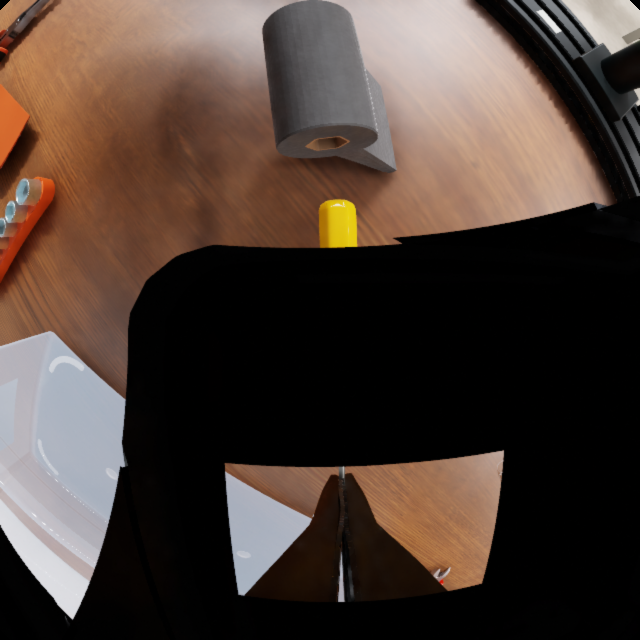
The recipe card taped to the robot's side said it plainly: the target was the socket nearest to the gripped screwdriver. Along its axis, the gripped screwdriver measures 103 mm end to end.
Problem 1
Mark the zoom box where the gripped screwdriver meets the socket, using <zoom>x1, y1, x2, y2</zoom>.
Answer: <zoom>220, 100, 410, 290</zoom>
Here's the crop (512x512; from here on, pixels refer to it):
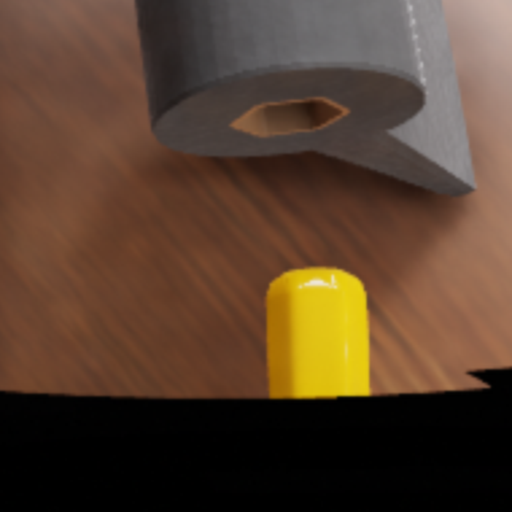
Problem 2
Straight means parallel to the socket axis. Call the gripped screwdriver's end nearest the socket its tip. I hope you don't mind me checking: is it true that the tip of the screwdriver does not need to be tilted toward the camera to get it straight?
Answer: No
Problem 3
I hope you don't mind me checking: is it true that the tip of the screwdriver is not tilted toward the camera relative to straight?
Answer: Yes
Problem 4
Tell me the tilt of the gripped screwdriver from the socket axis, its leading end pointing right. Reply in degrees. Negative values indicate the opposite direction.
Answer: 6
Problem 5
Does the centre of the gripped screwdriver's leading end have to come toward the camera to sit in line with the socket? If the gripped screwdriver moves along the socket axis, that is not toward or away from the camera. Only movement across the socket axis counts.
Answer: No
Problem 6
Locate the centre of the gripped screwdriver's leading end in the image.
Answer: [315, 270]
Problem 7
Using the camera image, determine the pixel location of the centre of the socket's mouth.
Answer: [290, 117]
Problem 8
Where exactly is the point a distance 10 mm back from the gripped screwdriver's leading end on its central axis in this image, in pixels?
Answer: [318, 368]
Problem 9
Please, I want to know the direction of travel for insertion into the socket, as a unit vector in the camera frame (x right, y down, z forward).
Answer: [-0.13, -0.96, -0.25]
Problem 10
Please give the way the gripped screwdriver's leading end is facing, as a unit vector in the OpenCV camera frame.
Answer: [-0.03, -0.98, -0.20]
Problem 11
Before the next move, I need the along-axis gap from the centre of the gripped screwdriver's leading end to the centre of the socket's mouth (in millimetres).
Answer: 17 mm
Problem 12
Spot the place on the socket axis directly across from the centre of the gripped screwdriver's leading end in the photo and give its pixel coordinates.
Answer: [312, 274]
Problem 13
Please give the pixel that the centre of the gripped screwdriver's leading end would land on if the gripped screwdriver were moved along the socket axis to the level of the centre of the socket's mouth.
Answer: [291, 110]
